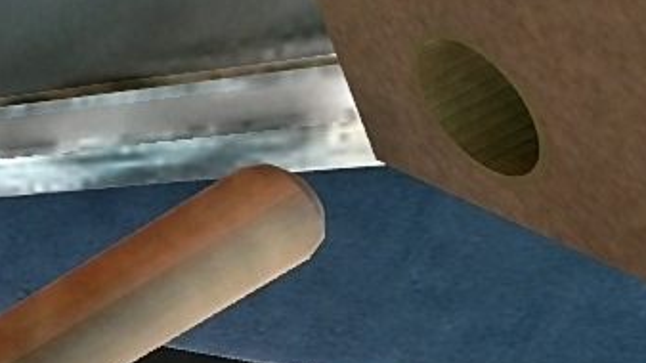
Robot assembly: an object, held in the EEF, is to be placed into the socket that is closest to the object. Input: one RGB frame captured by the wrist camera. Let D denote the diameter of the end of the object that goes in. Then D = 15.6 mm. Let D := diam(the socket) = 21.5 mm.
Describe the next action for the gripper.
Tilt the object's back end 3.9° up in the image, pivoting on its leading end. Shift the object 2.3 mm towards the camera. Then slide it straight in.
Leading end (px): [304, 194]
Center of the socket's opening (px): [474, 107]
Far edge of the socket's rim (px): [440, 125]
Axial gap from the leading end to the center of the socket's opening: 23.6 mm
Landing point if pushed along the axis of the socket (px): [466, 110]
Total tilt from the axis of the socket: 3.9°
